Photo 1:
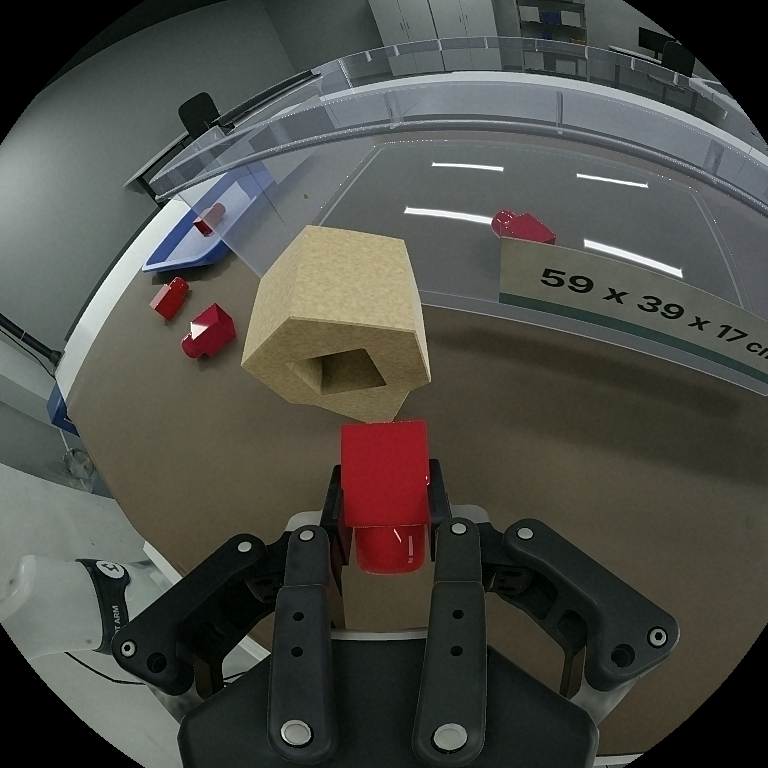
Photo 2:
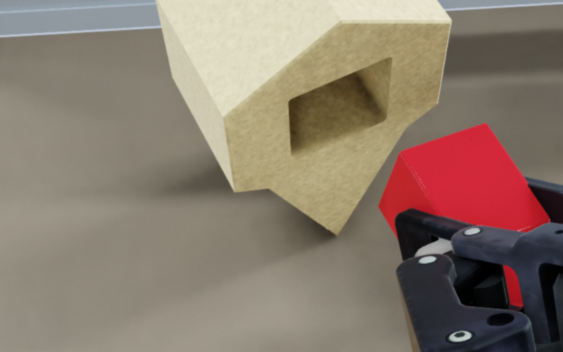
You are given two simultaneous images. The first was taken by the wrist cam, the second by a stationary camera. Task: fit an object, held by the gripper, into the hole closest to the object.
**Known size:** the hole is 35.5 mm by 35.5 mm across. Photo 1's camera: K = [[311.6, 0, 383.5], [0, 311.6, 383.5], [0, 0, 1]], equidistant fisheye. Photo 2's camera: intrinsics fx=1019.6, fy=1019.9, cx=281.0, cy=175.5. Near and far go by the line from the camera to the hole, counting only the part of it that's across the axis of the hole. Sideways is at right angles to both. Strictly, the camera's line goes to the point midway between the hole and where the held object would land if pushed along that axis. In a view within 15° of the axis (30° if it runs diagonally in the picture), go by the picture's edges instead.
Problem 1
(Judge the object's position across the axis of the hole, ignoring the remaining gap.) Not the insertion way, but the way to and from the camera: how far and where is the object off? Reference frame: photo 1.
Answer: 1.8 mm too far from the camera
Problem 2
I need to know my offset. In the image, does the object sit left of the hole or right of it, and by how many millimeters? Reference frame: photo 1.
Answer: Right of it, 19.8 mm
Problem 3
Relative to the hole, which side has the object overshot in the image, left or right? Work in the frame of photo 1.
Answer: Right
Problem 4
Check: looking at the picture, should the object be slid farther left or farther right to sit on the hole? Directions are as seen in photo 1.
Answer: Farther left
